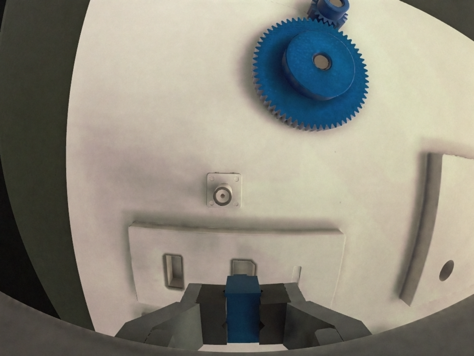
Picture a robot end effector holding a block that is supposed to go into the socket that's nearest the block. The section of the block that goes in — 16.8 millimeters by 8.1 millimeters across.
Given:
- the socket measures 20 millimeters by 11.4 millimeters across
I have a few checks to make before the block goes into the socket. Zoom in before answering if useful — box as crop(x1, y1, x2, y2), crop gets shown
crop(130, 196, 290, 356)
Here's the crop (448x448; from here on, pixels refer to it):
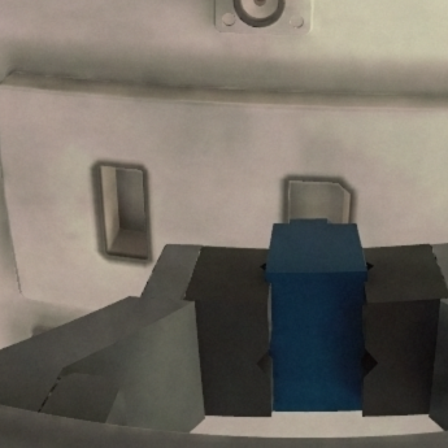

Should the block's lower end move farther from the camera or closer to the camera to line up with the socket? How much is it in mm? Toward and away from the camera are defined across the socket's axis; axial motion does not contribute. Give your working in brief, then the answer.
Leading end at (315, 266), socket at (318, 228)
Gap along the axis ≈ 19.4 mm
Pushed straight in, it lands at (314, 208)
Its miss has a component of 20.0 px closer to the camera
Scale that way ≈ 4.54 px/mm
Offset = 20.0 / 4.54 = 4.4 mm
Answer: 4.4 mm farther

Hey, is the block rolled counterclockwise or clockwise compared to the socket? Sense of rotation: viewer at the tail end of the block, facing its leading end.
counterclockwise

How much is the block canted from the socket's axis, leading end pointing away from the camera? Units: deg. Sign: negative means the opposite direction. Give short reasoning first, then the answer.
If it were straight, the block would be seen about 34° from end-on
It's seen about 24° from end-on
Its tail end leans 34 - 24 = 10° closer to the camera, so its leading end points farther from the camera
Answer: 10

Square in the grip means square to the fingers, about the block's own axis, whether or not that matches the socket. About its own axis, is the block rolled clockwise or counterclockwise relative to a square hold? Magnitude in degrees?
1° counterclockwise
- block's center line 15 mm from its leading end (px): (317, 308)
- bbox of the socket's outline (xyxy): [286, 181, 350, 271]
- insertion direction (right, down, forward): [0.01, -0.11, 0.99]
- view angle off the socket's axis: 31°
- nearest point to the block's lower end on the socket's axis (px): (320, 287)
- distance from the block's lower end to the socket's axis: 4.5 mm
